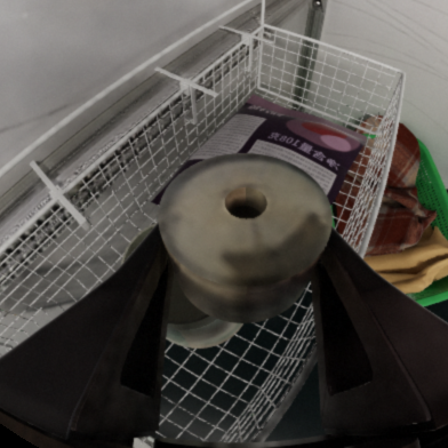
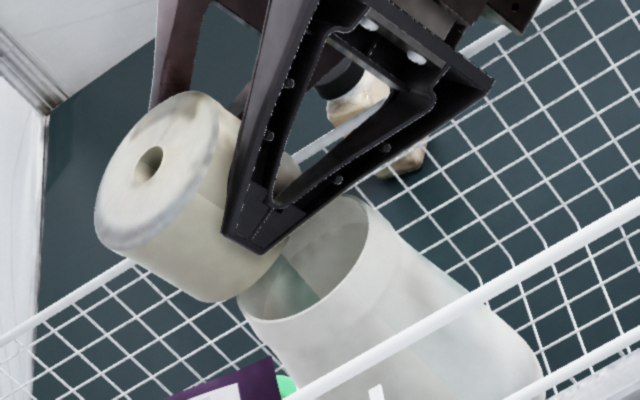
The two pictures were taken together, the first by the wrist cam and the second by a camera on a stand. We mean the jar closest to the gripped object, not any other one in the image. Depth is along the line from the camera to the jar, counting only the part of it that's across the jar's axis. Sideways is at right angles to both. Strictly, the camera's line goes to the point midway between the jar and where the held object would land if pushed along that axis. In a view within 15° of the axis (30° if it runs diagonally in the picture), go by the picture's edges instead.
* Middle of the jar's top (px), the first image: (176, 268)
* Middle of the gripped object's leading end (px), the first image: (242, 262)
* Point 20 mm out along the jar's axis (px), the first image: (166, 252)
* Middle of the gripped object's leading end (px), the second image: (240, 225)
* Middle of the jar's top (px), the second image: (302, 256)
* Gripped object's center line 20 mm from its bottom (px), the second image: (190, 192)
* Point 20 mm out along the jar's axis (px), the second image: (260, 211)
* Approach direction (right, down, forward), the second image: [0.55, 0.63, 0.54]
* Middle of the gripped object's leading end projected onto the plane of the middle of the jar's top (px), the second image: (252, 237)
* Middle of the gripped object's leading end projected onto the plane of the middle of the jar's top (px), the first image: (242, 266)

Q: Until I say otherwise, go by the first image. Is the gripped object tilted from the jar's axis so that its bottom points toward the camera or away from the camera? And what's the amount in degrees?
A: 11 deg toward

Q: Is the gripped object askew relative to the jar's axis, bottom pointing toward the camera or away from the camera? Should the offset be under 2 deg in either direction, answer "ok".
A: Toward

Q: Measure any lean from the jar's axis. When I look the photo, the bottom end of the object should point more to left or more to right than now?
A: right
